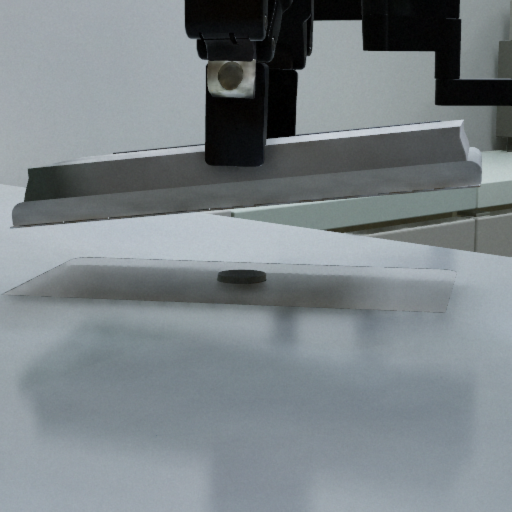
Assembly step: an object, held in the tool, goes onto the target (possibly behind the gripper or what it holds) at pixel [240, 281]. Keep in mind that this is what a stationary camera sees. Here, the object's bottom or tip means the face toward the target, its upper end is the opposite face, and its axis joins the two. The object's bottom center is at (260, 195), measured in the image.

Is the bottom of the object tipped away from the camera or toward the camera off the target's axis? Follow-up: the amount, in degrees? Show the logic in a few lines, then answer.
If it were straight, the object would be seen about 83° from end-on
It's seen about 86° from end-on
Its upper end leans 86 - 83 = 3° away from the camera, so its bottom points toward the camera
Final answer: Toward, 3 degrees
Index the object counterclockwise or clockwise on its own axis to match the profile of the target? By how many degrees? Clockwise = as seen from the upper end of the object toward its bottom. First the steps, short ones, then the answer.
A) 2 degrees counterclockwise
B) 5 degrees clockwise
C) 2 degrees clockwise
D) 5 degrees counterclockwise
Across its bottom, its midline runs from (51, 214) to (483, 175)
Matched to the target, that would run from (53, 213) to (483, 175)
So it's rolled about 2° counterclockwise
Final answer: C
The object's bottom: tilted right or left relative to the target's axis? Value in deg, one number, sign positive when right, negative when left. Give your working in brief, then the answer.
Bottom at (260, 195)
10 mm back along its center line: (258, 171)
If it were straight, that would be at (260, 170)
The difference has a component of 2.6 px left
At about 2.48 px/mm, that's 2.6 / 2.48 = 1.0 mm
Its upper end leans asin(1.0 / 10) = 6° that way, so its bottom points right
Final answer: 6
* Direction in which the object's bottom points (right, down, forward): [0.10, 0.99, 0.13]
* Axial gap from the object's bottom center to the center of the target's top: 36.5 mm
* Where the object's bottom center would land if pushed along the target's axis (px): (260, 284)
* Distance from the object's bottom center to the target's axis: 10.0 mm
